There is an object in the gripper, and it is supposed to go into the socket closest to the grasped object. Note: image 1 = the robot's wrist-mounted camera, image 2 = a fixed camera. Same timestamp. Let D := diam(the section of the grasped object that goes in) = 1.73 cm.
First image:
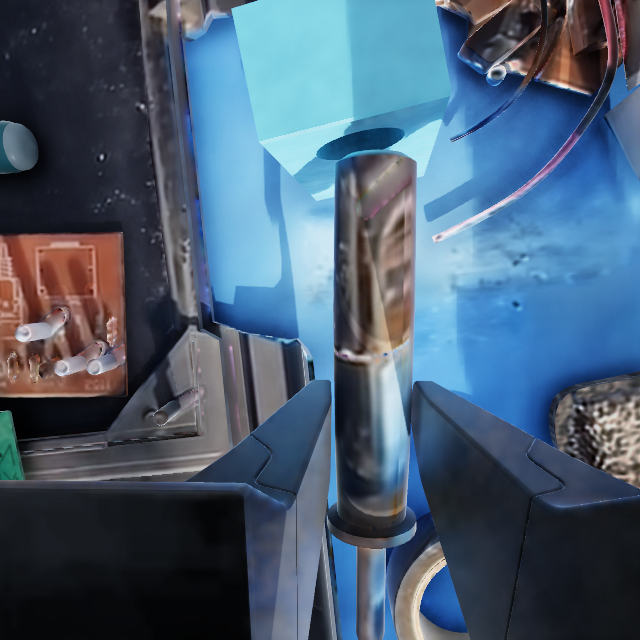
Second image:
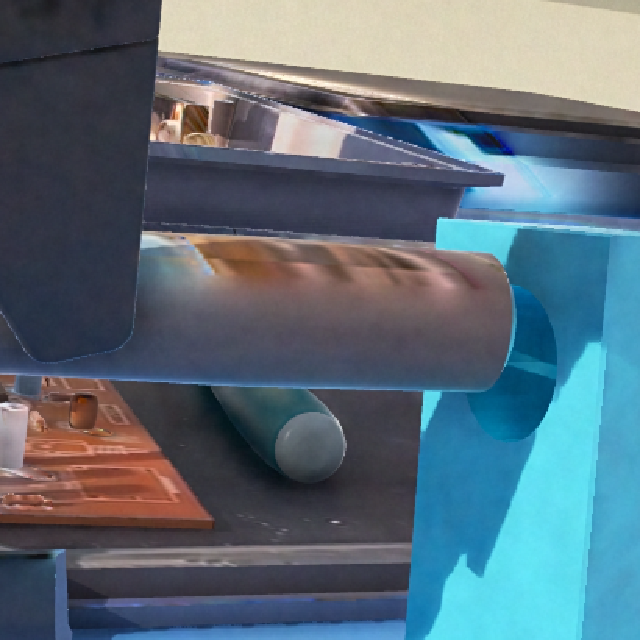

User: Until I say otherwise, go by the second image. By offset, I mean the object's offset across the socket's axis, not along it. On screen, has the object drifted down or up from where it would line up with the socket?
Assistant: Up

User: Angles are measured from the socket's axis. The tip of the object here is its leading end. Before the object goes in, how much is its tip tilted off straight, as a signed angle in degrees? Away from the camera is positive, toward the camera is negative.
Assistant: -11.7°

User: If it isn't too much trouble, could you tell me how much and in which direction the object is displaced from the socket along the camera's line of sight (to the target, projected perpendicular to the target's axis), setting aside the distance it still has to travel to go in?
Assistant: 3 mm toward the camera

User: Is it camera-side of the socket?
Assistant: Yes.

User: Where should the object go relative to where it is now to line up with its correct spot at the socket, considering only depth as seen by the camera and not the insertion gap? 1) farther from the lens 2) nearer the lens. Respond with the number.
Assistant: 1
